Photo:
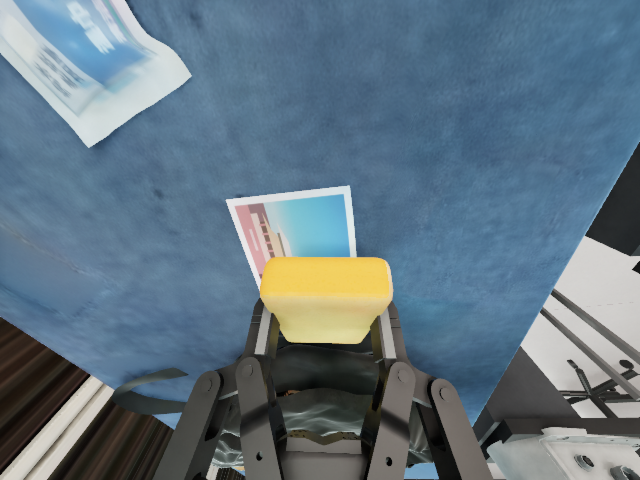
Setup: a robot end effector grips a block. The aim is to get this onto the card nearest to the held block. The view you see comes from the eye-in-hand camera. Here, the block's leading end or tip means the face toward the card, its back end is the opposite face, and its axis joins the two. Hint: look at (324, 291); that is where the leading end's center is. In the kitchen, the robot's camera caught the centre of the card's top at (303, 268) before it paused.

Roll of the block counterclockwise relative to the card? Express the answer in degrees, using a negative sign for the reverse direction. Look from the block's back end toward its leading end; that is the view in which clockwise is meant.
-7
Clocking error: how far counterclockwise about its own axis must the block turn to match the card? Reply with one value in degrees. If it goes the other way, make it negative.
7
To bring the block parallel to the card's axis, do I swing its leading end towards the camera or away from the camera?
Away
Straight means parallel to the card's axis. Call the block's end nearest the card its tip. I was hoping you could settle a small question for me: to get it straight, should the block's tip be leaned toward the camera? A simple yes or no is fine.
No
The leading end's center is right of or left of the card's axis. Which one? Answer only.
Right
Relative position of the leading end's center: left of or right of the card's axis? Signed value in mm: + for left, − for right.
-19.4
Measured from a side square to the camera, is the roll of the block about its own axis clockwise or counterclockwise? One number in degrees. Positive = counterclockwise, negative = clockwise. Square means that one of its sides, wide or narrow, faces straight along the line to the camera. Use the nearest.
-1
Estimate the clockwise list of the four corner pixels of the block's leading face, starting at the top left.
(269, 253), (383, 255), (357, 313), (291, 312)
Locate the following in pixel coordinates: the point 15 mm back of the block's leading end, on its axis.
(324, 311)
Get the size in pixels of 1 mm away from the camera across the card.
0.9
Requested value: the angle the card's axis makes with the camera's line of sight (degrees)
40
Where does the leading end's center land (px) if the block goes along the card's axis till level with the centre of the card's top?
(325, 269)
